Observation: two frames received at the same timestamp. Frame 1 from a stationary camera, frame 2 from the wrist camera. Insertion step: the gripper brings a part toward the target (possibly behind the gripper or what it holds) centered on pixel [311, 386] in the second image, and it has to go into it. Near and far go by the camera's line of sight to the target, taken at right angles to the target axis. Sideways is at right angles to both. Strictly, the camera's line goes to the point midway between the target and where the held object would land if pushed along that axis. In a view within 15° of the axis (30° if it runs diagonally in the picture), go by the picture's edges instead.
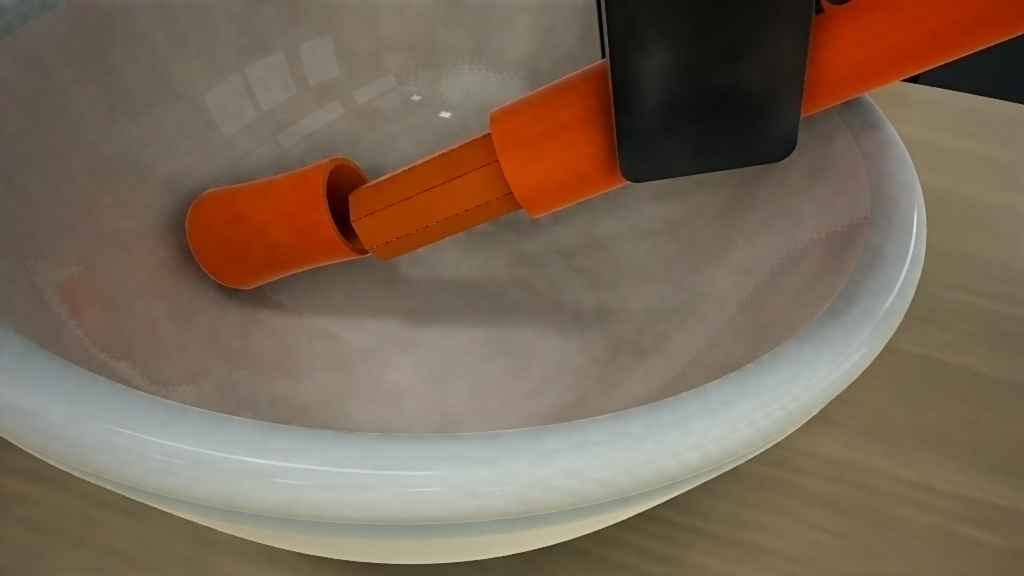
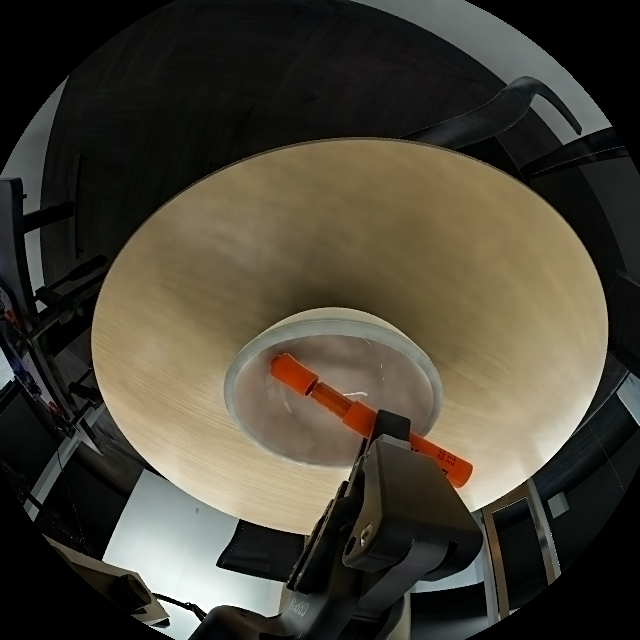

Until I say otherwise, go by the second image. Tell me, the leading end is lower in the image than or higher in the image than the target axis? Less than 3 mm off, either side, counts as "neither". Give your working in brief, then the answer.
Leading end at x=316, y=390, target at x=311, y=386
Gap along the axis ≈ 3.2 mm
Pushed straight in, it lands at x=312, y=387
Its miss has a component of 0.1 px toward the bottom of the picture
Scale that way ≈ 1.48 px/mm
Offset = 0.1 / 1.48 = 0.1 mm
Final answer: neither

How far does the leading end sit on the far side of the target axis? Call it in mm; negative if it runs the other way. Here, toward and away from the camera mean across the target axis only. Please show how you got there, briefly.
The second image: leading end at x=316, y=390, target at x=311, y=386
The first image: leading end at x=373, y=223, target at x=354, y=206
Let g be the gap along the axis, d the offset away from the second image's camera, and s the offset downward in the second image
s ≈ 0.1 mm
In the second image it looks 3.9 mm out along the axis: 0.98 g + 0.21 d = 3.9
In the first image it looks 3.6 mm across the axis (down is positive): 0.96 d - 0.29 s = 3.6
Solving: g = 3.2 mm, d = 3.8 mm
Final answer: 3.8

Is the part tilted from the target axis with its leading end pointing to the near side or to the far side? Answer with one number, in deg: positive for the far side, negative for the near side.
7

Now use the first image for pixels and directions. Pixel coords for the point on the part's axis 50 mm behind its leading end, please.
x=659, y=104

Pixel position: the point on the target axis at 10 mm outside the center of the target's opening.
x=404, y=192

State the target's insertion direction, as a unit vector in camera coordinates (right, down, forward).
[-0.93, 0.19, 0.32]

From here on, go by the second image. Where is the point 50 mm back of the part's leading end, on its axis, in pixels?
x=380, y=430

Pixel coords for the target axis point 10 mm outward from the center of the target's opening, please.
x=324, y=395

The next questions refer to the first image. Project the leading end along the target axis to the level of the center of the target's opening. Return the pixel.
x=357, y=228

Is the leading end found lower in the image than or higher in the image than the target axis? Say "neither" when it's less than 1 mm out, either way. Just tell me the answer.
lower
